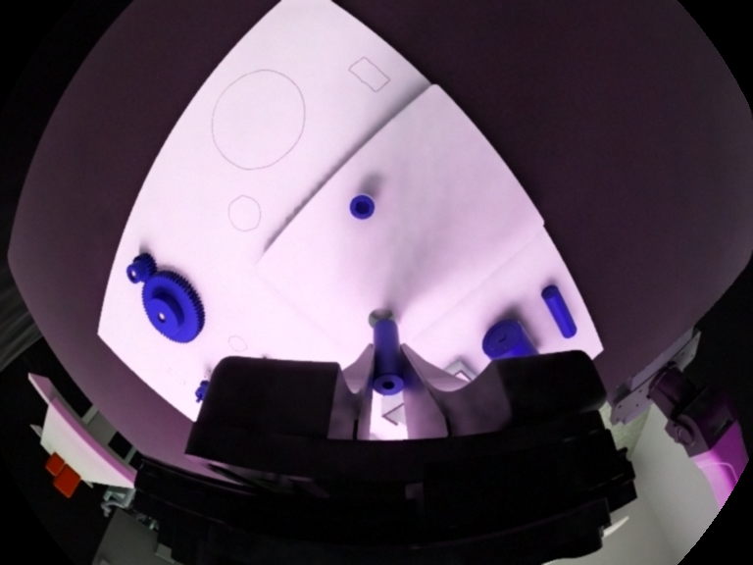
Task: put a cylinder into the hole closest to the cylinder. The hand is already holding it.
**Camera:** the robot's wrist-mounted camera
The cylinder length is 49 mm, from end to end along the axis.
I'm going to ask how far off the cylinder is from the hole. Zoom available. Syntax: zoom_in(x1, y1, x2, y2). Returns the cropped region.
zoom_in(310, 280, 430, 400)
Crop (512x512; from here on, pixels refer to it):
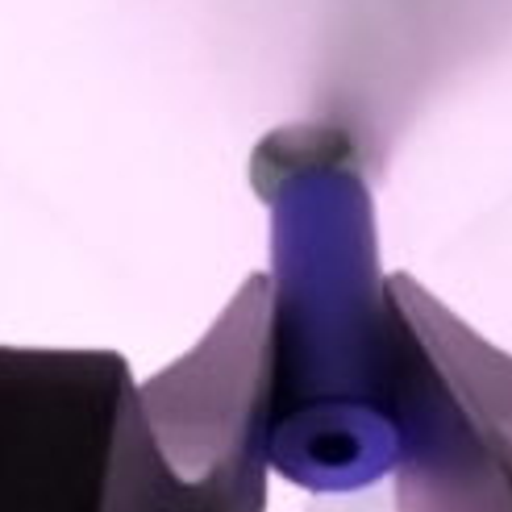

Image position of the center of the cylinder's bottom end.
(321, 210)

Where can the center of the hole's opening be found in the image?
(305, 170)

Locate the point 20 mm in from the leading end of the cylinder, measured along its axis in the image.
(326, 294)

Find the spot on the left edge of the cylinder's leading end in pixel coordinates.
(268, 212)

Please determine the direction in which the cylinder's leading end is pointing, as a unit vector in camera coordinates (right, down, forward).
[0.00, -0.41, 0.91]

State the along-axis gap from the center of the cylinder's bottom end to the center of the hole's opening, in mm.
6.4 mm

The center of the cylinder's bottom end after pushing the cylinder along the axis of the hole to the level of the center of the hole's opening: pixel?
(320, 187)

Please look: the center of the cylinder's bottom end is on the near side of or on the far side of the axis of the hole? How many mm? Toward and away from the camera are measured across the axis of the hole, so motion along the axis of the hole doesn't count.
far side, 3.1 mm

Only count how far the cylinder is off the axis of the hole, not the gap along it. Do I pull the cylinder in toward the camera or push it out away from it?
Pull it in toward the camera, 3.1 mm.

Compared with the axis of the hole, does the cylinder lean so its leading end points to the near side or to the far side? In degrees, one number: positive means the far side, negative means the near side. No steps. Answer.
0

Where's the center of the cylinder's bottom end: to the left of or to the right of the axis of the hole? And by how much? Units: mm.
right, 2.2 mm

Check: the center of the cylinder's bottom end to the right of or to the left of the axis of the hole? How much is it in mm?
right, 2.2 mm

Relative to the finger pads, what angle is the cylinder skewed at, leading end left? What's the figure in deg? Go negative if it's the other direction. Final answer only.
0
